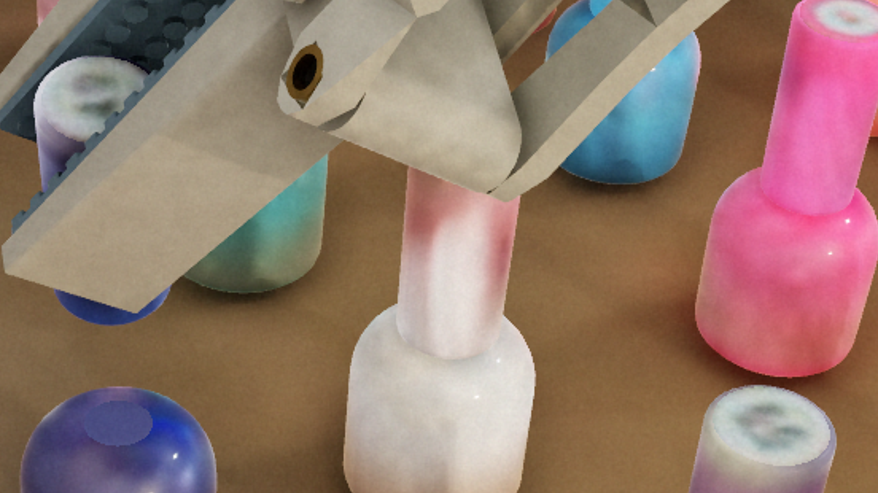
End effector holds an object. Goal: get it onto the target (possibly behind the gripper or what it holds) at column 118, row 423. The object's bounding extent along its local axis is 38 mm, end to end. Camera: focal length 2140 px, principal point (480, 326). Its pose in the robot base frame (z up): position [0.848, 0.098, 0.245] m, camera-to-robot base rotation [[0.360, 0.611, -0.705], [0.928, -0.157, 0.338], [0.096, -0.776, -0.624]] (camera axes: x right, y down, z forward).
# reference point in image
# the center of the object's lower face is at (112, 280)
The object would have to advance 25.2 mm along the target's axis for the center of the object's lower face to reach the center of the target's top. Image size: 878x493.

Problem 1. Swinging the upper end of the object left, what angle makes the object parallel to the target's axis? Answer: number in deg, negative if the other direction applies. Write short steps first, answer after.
Bottom at (112, 280)
30 mm back along its center line: (103, 139)
If it were straight, that would be at (110, 100)
The difference has a component of 7.3 px left
At about 7.82 px/mm, that's 7.3 / 7.82 = 0.9 mm
Its upper end leans asin(0.9 / 30) = 2° that way, so its bottom points right
Answer: -2

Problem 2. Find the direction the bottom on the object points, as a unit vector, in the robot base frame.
[-0.24, 0.09, -0.97]

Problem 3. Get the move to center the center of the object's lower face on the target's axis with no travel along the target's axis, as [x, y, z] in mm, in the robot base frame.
[1.8, 0.2, 0.0]

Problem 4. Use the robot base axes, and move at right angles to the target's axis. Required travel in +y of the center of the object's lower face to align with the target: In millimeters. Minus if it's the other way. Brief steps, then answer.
Move right ≈ 0.6 mm, along [0.23, 0.97, 0.00]
Move away from the camera ≈ -1.7 mm, along [-0.97, 0.23, 0.00]
y: 0.6 × 0.97 + -1.7 × 0.23 = 0.2 mm
Answer: 0.2

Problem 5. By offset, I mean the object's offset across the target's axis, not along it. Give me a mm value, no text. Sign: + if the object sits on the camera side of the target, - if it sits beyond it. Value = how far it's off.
-1.7

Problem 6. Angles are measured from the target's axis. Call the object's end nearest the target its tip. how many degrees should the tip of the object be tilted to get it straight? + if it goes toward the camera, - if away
+15°

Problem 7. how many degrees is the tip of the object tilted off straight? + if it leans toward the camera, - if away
-15°

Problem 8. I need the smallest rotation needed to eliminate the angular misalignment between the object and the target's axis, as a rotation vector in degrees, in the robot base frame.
[-5, -14, 0]

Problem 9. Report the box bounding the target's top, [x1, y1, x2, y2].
[56, 383, 179, 464]

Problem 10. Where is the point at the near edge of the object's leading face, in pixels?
(113, 328)

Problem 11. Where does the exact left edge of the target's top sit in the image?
(55, 424)

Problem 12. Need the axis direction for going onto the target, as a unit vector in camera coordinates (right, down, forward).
[-0.10, 0.78, 0.62]

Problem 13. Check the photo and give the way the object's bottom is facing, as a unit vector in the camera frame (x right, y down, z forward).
[-0.10, 0.59, 0.80]

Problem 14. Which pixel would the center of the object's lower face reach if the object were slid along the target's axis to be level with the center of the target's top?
(114, 415)
